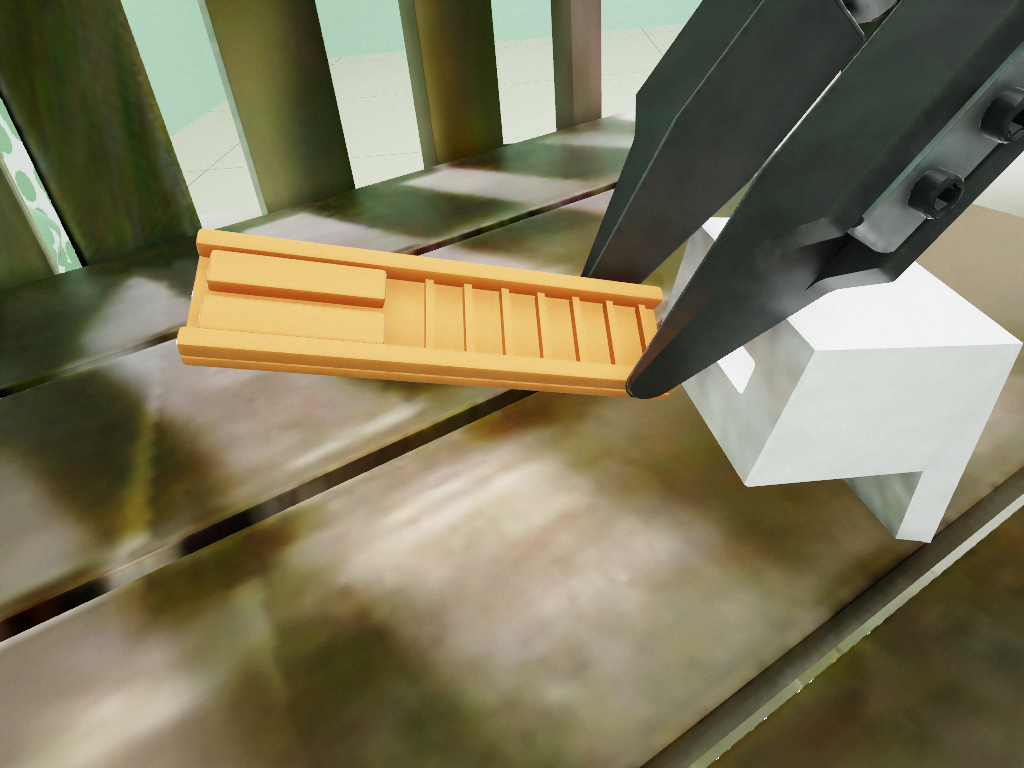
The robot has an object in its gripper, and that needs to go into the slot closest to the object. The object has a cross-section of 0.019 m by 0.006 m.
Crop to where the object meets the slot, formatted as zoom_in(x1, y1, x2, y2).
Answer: zoom_in(240, 60, 830, 650)
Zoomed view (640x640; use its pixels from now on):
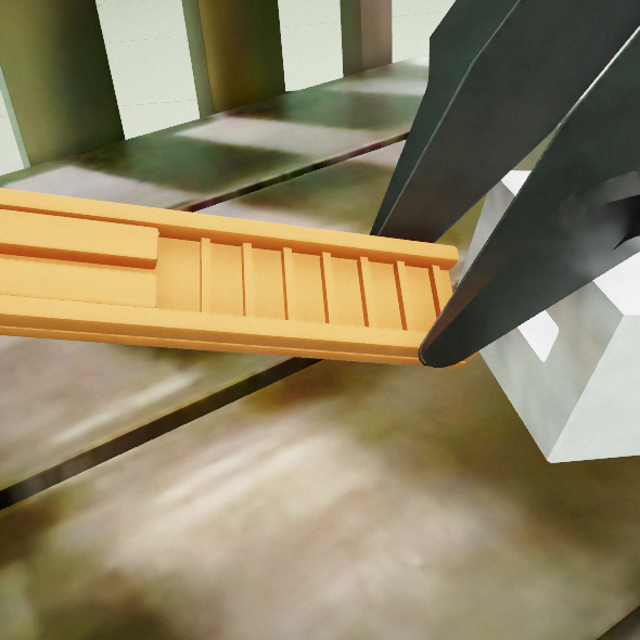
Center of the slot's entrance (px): [521, 307]
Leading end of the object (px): [459, 306]
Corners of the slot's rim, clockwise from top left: [501, 255], [560, 329], [543, 364], [489, 288]
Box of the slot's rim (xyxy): [489, 255, 560, 364]
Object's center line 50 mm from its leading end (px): [126, 273]
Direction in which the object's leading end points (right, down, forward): [0.96, 0.07, 0.28]

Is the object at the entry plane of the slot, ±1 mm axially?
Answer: No
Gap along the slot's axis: 10.7 mm
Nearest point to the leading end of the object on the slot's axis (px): [459, 309]
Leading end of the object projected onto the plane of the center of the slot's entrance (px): [521, 305]
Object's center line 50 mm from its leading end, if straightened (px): [125, 316]

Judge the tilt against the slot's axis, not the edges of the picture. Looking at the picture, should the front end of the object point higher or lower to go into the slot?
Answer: higher

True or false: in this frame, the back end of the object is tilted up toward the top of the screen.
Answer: True

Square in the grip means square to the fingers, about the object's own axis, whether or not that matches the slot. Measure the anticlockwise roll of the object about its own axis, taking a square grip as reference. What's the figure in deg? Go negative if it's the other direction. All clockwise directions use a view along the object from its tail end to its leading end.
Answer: -25

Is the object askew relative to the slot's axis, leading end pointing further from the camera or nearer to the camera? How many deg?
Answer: Further, 2°

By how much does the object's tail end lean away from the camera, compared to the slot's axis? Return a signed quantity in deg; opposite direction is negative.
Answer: -2

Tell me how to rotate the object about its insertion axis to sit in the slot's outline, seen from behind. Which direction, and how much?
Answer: Counterclockwise, 23 degrees

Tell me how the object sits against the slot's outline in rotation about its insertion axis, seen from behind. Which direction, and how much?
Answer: Clockwise, 23 degrees
